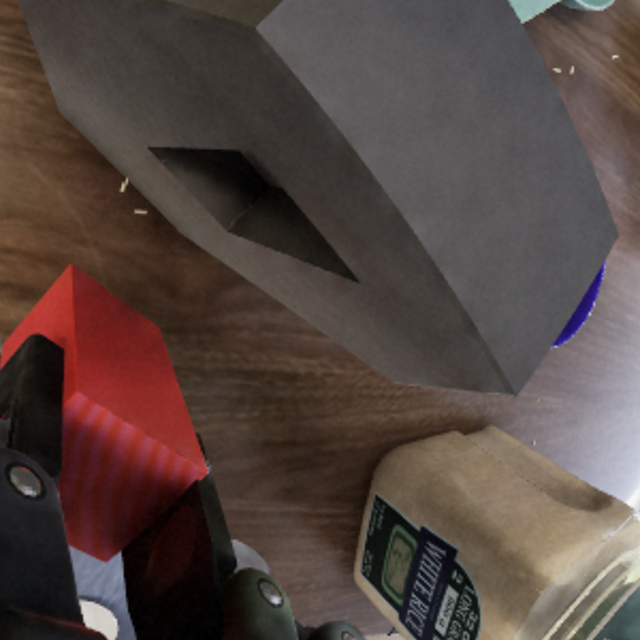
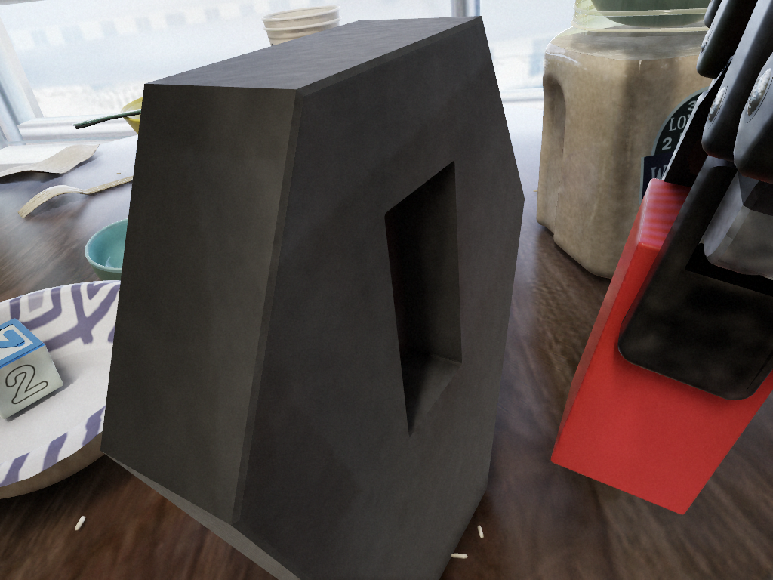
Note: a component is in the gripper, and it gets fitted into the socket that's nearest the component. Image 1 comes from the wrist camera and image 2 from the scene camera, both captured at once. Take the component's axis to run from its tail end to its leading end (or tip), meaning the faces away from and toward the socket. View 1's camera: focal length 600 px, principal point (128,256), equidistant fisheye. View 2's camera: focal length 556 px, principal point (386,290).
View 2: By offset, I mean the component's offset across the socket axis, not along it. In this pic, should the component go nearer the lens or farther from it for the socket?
Nearer
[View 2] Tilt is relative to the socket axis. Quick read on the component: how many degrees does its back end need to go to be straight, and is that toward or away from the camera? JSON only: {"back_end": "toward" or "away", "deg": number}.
{"back_end": "toward", "deg": 11}
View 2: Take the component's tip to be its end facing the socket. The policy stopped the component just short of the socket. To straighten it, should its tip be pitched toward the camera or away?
Its tip should be pitched away from the camera.
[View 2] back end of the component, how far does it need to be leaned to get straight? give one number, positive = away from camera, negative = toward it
-11°
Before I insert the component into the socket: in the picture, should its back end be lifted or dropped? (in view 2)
Lifted
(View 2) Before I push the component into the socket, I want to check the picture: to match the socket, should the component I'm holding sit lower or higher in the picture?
lower
